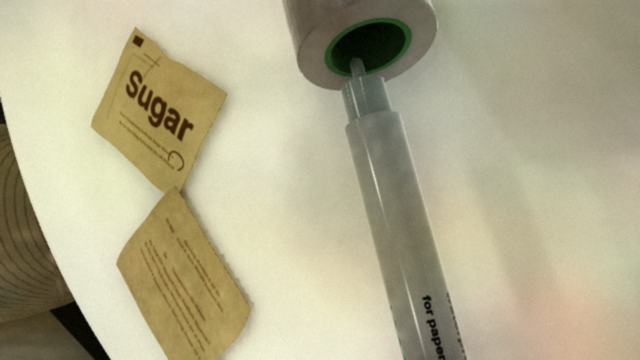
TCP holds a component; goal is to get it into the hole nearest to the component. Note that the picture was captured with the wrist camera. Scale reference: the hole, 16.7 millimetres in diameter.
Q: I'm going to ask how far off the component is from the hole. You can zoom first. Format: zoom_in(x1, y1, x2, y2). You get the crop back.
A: zoom_in(230, 0, 570, 340)
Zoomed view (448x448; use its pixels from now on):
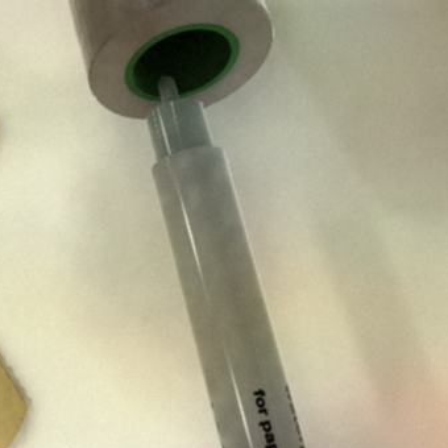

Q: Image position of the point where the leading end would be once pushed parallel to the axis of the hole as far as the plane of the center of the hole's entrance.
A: [161, 66]

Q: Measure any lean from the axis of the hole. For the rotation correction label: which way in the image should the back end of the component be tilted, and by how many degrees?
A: Right, 2°

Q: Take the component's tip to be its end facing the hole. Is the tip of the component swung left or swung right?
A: It's swung right.

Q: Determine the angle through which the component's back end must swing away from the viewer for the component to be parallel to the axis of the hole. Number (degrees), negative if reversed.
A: -6

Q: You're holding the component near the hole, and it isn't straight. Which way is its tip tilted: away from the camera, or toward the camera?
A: toward

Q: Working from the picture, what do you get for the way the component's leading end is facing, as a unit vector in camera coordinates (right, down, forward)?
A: [-0.21, -0.94, 0.28]

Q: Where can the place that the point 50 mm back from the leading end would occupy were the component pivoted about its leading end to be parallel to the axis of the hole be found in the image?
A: [259, 379]

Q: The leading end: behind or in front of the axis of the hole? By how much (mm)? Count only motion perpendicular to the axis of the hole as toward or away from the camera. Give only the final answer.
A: In front, 1.6 mm

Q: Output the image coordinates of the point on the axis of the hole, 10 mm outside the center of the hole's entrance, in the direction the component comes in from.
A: [198, 115]

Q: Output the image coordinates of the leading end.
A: [164, 76]

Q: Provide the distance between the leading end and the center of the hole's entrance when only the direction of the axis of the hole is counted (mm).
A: 2.1 mm
